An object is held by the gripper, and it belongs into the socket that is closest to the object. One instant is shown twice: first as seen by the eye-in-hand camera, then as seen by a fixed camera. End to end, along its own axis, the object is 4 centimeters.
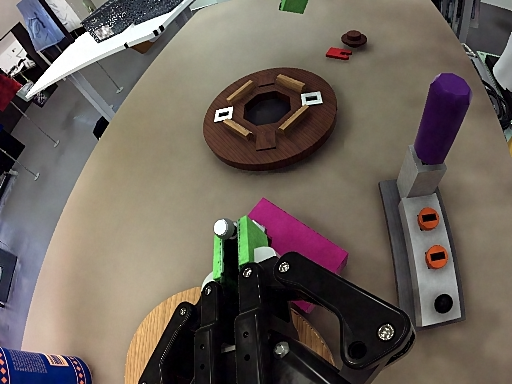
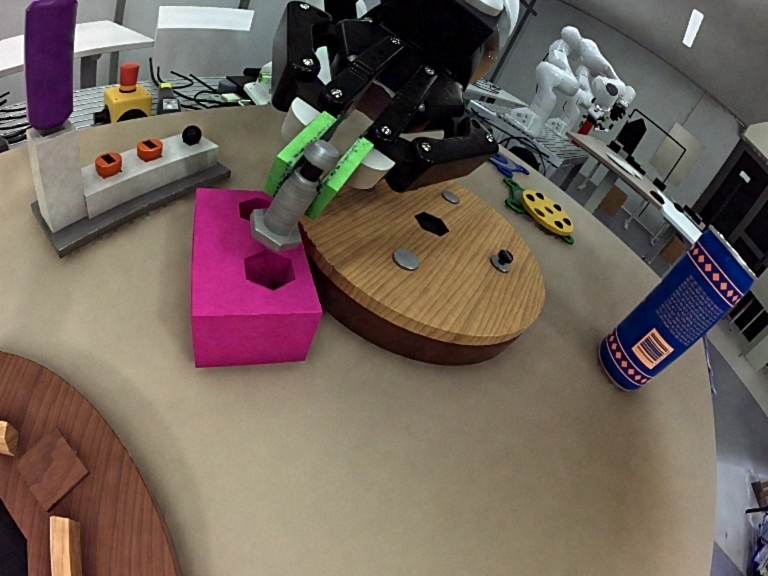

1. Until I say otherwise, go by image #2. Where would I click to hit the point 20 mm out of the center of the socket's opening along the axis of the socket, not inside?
[277, 230]
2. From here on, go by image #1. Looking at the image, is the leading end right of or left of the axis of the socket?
right
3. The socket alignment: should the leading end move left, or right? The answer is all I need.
left
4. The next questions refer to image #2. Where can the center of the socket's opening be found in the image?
[269, 268]
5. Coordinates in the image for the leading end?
[272, 234]
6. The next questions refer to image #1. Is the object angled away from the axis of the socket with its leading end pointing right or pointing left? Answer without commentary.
right
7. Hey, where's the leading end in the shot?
[254, 236]
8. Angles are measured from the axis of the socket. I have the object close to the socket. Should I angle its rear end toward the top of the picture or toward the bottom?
Top
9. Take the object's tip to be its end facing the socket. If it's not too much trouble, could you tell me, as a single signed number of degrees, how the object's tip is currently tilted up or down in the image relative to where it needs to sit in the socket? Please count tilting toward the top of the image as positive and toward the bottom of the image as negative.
+11°
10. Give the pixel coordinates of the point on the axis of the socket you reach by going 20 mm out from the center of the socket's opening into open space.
[249, 234]
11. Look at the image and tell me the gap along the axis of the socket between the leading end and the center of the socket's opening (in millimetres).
16 mm
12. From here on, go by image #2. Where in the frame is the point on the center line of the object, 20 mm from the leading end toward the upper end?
[296, 193]
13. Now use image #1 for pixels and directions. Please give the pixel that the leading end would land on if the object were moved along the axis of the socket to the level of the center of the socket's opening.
[261, 244]
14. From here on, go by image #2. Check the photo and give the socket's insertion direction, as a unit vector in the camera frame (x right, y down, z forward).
[-0.36, 0.67, 0.65]
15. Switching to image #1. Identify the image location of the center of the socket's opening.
[258, 243]
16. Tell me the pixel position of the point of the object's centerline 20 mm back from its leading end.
[239, 232]
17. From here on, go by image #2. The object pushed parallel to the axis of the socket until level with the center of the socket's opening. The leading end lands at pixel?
[265, 265]
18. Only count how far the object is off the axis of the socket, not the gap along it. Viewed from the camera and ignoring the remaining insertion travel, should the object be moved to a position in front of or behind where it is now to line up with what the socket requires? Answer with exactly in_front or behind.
in_front
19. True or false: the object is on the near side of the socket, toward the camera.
False
